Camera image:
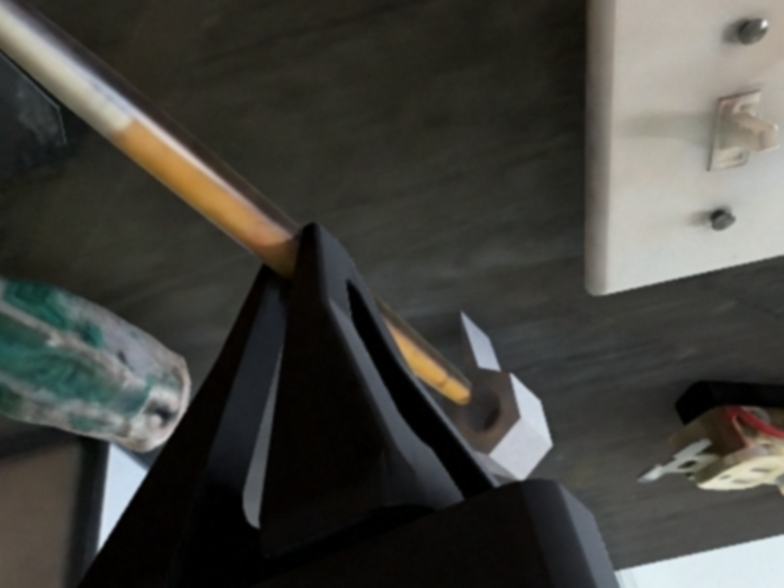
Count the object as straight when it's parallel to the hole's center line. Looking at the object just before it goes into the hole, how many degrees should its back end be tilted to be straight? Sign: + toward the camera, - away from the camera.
-7.1°

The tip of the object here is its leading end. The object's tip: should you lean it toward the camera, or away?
toward

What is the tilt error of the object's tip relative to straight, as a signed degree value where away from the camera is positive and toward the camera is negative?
+7.1°

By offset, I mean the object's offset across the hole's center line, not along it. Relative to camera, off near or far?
Far

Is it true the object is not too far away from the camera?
No

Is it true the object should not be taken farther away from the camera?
Yes
